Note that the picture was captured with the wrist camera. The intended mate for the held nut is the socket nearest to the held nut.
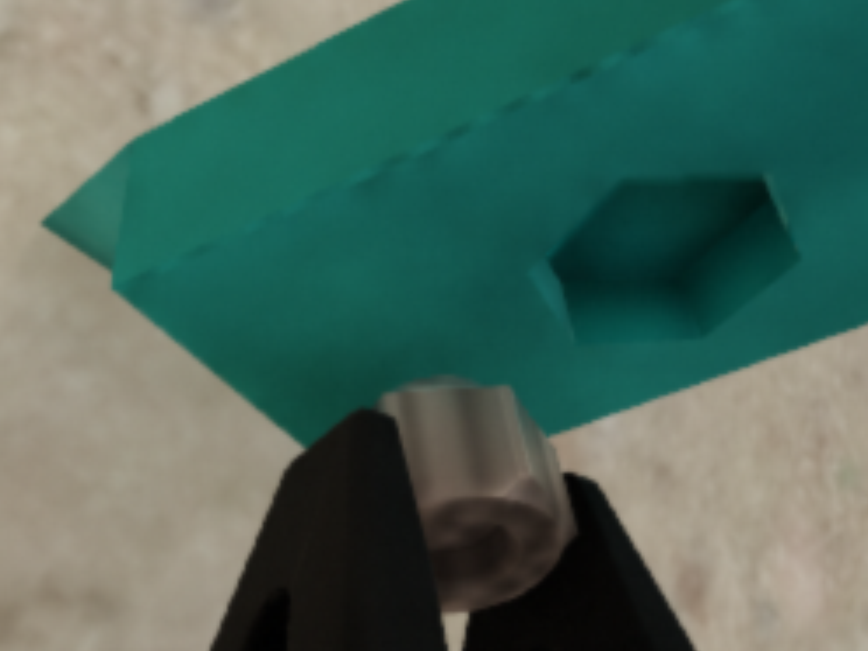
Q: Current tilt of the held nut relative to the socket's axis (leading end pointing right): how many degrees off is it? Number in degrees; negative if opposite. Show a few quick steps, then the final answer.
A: Leading end at [435, 420]
10 mm back along its center line: [448, 506]
If it were straight, that would be at [445, 511]
The difference has a component of 5.0 px right
At about 10.94 px/mm, that's 5.0 / 10.94 = 0.5 mm
Its tail end leans asin(0.5 / 10) = 3° that way, so its leading end points left
So: -3
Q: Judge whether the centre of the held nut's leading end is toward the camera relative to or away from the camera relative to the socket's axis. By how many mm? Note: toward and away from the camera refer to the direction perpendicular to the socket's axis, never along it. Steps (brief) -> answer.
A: Leading end at [435, 420], socket at [665, 266]
Gap along the axis ≈ 10.6 mm
Pushed straight in, it lands at [424, 335]
Its miss has a component of 15.2 px away from the camera
Scale that way ≈ 6.23 px/mm
Offset = 15.2 / 6.23 = 2.4 mm
So: Away, 2.4 mm
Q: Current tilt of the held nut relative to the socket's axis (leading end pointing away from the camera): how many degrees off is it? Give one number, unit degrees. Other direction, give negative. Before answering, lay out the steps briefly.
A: Leading end at [435, 420]
10 mm back along its center line: [448, 506]
If it were straight, that would be at [445, 511]
The difference has a component of 4.6 px toward the camera
At about 5.68 px/mm, that's 4.6 / 5.68 = 0.8 mm
Its tail end leans asin(0.8 / 10) = 5° that way, so its leading end points away from the camera
So: +5
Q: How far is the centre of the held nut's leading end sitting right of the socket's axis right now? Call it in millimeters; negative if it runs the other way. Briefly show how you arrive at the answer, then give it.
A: Leading end at [435, 420], socket at [665, 266]
Gap along the axis ≈ 10.6 mm
Pushed straight in, it lands at [424, 335]
Its miss has a component of 250.1 px left
Scale that way ≈ 9.81 px/mm
Offset = 250.1 / 9.81 = 25.5 mm
So: -25.5
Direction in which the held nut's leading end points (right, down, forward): [-0.12, -0.67, 0.73]
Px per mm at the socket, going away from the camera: 6.5
